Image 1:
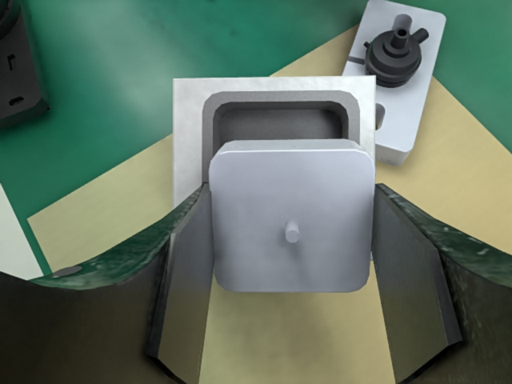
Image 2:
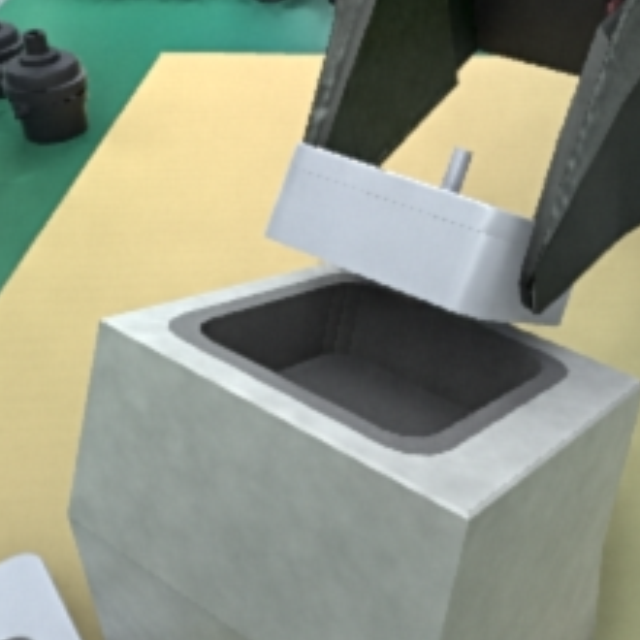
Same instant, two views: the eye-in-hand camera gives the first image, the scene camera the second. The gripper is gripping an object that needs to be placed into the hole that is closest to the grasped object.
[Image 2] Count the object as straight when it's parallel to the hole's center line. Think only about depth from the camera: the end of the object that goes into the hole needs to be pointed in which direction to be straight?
Away from the camera
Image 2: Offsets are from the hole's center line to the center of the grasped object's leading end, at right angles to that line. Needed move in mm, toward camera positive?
16.0 mm
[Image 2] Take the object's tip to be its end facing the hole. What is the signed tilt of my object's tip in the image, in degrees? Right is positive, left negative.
-7°
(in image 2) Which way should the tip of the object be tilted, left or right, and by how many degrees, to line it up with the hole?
Right, 7 degrees
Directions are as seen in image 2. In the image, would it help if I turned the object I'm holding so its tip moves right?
Yes
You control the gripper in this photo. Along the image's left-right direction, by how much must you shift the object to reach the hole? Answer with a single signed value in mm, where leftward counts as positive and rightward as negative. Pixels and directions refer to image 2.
+5.0 mm
